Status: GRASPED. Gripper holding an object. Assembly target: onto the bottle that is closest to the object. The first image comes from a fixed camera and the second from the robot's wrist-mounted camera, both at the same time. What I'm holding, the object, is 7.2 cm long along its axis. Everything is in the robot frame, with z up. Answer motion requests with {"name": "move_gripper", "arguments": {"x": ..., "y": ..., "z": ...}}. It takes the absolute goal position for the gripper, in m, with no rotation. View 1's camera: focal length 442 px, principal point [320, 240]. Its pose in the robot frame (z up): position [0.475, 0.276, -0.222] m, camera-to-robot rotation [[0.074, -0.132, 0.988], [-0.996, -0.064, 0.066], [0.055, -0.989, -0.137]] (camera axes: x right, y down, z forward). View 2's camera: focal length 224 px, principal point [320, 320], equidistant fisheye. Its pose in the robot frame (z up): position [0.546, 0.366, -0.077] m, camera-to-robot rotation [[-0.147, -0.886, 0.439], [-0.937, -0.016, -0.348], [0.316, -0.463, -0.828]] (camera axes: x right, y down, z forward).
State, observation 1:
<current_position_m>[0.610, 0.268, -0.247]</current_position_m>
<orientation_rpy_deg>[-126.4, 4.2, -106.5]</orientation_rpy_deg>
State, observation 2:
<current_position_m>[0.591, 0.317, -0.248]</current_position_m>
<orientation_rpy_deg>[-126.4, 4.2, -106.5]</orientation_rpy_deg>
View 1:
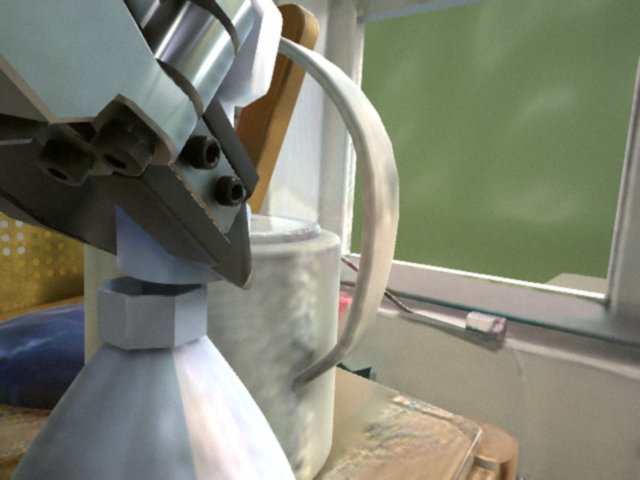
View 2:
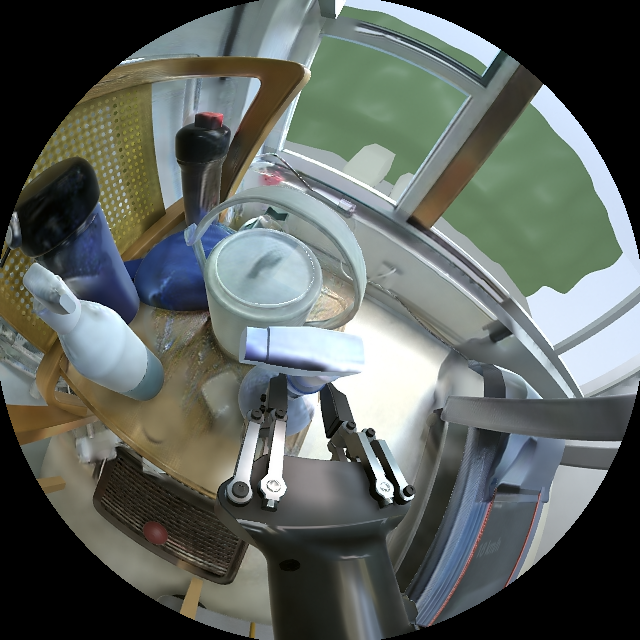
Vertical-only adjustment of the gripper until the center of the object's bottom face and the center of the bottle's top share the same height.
{"name": "move_gripper", "arguments": {"x": 0.591, "y": 0.317, "z": -0.253}}

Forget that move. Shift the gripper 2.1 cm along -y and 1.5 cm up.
{"name": "move_gripper", "arguments": {"x": 0.591, "y": 0.296, "z": -0.233}}
